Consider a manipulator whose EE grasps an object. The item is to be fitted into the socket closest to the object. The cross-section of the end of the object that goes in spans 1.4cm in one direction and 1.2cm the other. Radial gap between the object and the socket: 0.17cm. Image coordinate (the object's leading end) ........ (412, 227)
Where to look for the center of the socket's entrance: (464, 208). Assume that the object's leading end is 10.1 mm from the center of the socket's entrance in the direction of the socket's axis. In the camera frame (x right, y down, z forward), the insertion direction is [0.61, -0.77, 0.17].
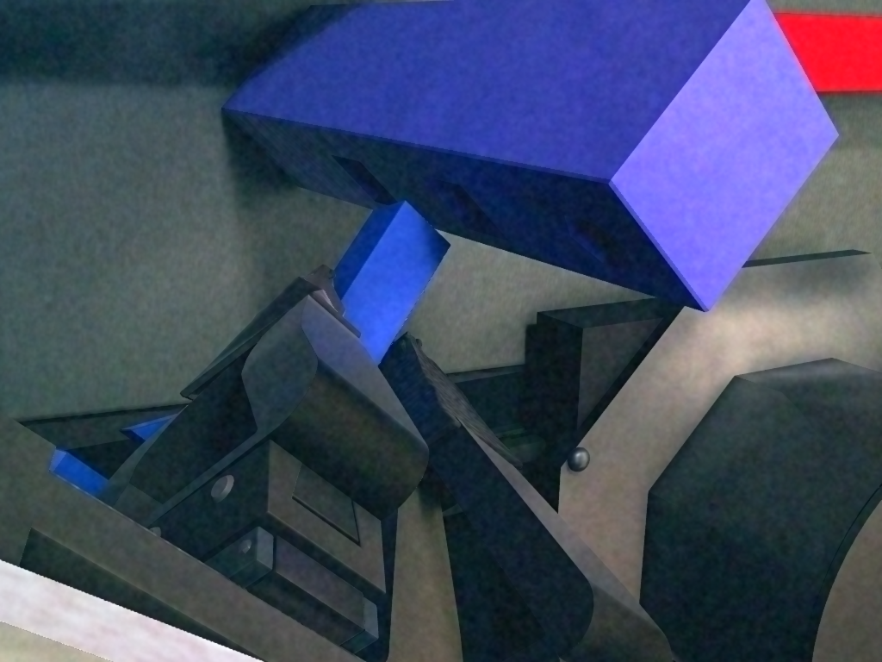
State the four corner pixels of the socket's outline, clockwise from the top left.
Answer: (420, 175), (460, 185), (508, 240), (468, 228)
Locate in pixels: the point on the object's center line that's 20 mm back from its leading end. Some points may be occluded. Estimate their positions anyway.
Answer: (365, 302)
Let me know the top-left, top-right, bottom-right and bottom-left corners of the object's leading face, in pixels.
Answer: (373, 209), (405, 199), (452, 244), (418, 253)
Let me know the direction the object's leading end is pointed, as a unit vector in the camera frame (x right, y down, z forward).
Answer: [0.46, -0.79, 0.42]
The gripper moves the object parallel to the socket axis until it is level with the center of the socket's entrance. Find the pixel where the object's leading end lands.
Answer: (442, 190)
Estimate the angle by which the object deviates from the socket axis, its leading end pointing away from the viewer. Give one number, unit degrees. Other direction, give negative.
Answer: 16
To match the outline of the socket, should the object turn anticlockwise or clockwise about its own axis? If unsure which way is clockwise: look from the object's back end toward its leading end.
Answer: clockwise
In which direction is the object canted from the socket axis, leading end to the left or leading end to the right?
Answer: left
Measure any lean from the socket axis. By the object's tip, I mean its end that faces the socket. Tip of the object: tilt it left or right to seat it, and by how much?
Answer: Right by 6°
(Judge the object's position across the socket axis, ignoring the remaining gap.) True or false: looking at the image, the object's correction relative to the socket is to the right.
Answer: True
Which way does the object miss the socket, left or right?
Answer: left
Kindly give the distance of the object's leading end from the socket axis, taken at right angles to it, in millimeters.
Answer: 5.9 mm
